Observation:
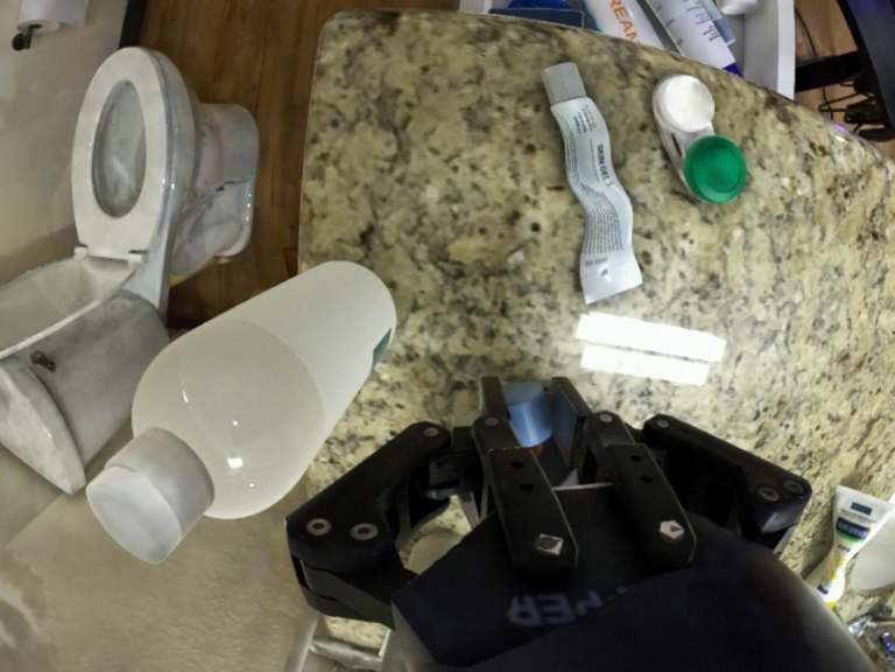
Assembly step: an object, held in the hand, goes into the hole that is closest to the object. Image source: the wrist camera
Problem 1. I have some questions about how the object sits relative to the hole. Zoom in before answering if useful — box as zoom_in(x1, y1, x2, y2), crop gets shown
zoom_in(440, 350, 590, 500)
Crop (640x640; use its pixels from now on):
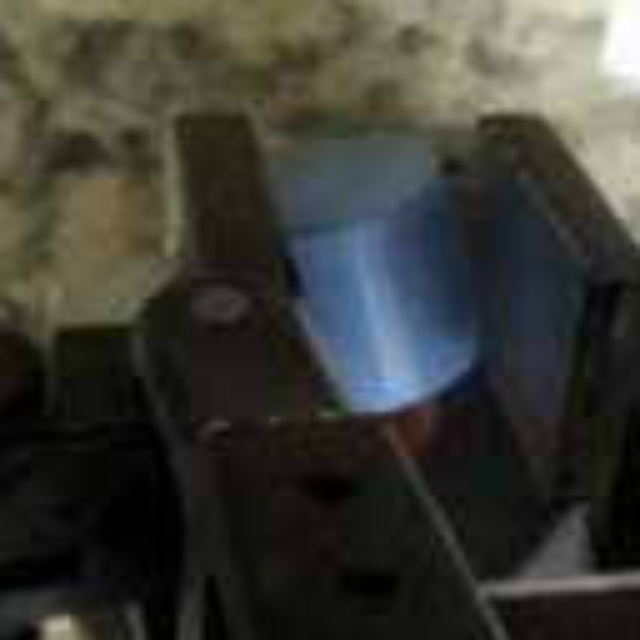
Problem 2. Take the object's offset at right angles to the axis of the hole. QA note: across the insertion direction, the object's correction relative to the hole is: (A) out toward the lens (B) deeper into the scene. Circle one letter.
B
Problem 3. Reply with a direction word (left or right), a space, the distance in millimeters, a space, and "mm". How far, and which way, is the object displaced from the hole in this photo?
right 7.0 mm
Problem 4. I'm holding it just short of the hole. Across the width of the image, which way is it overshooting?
To the right.
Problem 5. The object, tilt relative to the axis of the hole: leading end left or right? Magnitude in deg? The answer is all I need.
0°
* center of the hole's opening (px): (327, 430)
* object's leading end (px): (381, 356)
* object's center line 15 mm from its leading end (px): (346, 224)
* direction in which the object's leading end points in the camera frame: [0.29, 0.92, 0.24]
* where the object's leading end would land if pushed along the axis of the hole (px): (399, 428)
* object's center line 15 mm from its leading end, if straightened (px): (348, 228)
